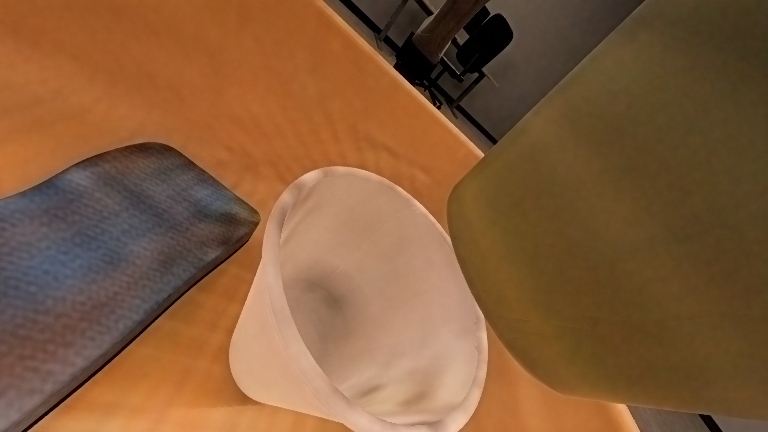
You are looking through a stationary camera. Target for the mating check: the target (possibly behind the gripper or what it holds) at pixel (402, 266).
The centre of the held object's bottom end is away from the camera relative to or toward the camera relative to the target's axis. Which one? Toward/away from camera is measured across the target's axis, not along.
Away
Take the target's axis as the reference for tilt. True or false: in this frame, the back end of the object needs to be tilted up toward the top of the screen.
True
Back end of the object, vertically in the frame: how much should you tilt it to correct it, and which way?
4°, up
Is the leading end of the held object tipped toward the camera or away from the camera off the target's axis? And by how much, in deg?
Away, 1°
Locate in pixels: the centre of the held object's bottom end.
x=508, y=271
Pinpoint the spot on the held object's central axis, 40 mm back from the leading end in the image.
x=734, y=185
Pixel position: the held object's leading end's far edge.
x=527, y=252
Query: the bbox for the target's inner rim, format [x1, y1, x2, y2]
[280, 171, 483, 427]
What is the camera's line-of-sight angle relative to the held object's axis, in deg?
71°
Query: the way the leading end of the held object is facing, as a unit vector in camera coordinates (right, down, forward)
[-0.64, 0.49, 0.59]
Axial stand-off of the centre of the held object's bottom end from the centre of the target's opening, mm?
27.3 mm
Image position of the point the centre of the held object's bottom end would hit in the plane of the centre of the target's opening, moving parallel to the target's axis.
x=432, y=306
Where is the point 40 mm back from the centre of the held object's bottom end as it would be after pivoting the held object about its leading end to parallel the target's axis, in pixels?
x=719, y=172
